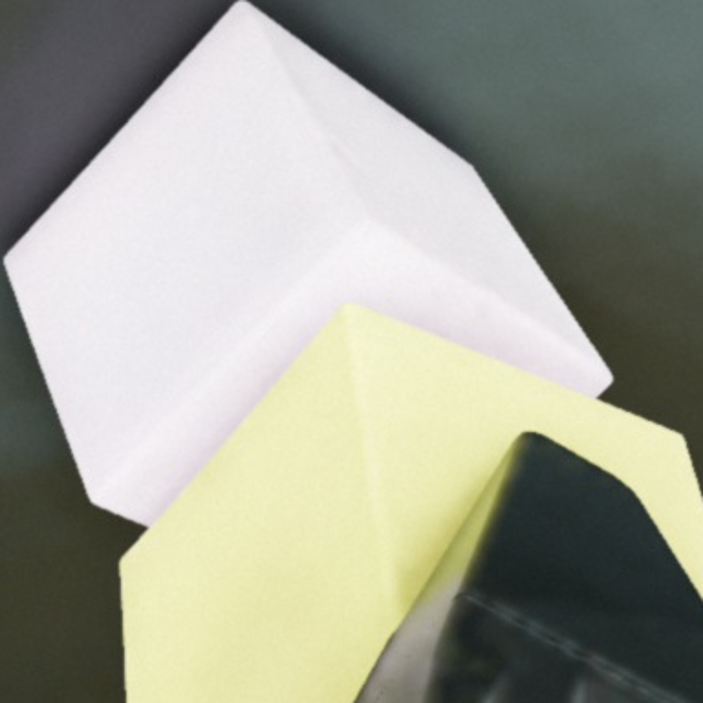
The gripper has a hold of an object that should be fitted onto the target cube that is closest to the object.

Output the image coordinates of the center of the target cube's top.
(364,441)

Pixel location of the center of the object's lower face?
(398,494)

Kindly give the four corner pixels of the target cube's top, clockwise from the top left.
(368,215), (620,381), (360,625), (84,506)

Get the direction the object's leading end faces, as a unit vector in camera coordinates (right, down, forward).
[-0.14, -0.74, 0.66]

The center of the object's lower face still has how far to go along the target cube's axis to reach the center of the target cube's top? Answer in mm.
8.8 mm

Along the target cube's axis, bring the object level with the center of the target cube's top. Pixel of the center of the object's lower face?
(363,425)

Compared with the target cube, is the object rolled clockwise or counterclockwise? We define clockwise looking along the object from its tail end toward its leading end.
counterclockwise

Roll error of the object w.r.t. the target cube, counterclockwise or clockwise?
counterclockwise

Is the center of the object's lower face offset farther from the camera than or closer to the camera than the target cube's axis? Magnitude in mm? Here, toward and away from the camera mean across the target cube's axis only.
closer, 1.9 mm

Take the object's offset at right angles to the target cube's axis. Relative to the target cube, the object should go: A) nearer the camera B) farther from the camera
B

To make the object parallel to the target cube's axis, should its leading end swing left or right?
left

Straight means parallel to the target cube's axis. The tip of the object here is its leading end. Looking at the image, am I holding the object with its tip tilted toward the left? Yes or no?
No

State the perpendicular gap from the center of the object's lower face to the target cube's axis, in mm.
2.0 mm
